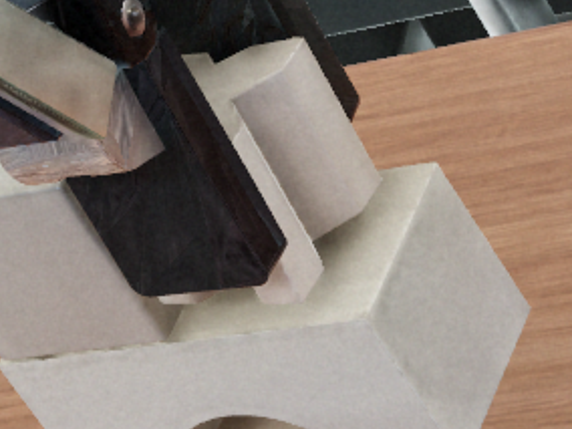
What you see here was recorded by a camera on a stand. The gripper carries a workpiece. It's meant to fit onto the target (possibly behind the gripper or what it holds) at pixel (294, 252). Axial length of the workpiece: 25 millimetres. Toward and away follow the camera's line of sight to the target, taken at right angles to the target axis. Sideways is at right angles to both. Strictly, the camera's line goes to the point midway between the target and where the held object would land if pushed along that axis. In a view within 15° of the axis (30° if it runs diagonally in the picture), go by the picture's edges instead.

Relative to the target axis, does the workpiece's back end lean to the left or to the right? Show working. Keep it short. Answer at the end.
Lower end at (271, 242)
10 mm back along its center line: (239, 185)
If it were straight, that would be at (235, 188)
The difference has a component of 4.4 px to the right
At about 7.7 px/mm, that's 4.4 / 7.7 = 0.6 mm
Its back end leans asin(0.6 / 10) = 3° that way, so its lower end points to the left
Final answer: right

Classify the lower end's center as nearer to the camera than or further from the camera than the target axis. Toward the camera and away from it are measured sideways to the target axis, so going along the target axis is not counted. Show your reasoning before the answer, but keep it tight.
Lower end at (271, 242), target at (294, 252)
Gap along the axis ≈ 4.8 mm
Pushed straight on, it lands at (288, 267)
Its miss has a component of 9.7 px nearer to the camera
Scale that way ≈ 4.08 px/mm
Offset = 9.7 / 4.08 = 2.4 mm
Final answer: nearer

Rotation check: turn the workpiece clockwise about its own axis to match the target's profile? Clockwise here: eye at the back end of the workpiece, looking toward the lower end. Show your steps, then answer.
Across its lower end, its midline runs from (230, 305) to (312, 180)
Matched to the target, that would run from (238, 304) to (303, 181)
So it's rolled about 6° clockwise
Final answer: no

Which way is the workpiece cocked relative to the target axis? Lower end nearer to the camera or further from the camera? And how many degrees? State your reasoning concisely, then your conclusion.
If it were straight, the workpiece would be seen about 58° from end-on
It's seen about 58° from end-on
Its back end leans 58 - 58 = 0°
Final answer: 0 degrees

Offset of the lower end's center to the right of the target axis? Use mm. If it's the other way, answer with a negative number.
-1.7
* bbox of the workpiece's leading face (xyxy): [158, 179, 384, 305]
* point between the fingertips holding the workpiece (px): (254, 201)
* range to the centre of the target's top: 60.9 cm
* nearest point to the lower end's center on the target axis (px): (277, 226)
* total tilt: 3 degrees
